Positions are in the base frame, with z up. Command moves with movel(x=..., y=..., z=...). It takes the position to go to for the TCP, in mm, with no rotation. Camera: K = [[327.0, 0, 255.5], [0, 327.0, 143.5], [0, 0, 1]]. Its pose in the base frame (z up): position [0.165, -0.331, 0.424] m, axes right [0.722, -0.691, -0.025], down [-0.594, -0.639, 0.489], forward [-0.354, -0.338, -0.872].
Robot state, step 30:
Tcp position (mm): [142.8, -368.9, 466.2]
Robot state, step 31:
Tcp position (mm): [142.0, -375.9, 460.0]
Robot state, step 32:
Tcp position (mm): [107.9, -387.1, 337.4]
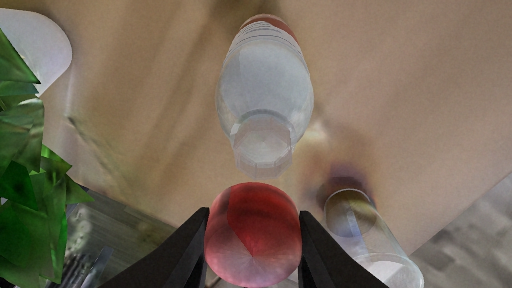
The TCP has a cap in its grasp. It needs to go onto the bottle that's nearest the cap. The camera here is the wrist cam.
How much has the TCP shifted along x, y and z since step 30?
[-34.9, -18.2, -128.8]
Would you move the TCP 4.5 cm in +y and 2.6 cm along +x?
movel(x=133.9, y=-342.1, z=337.4)
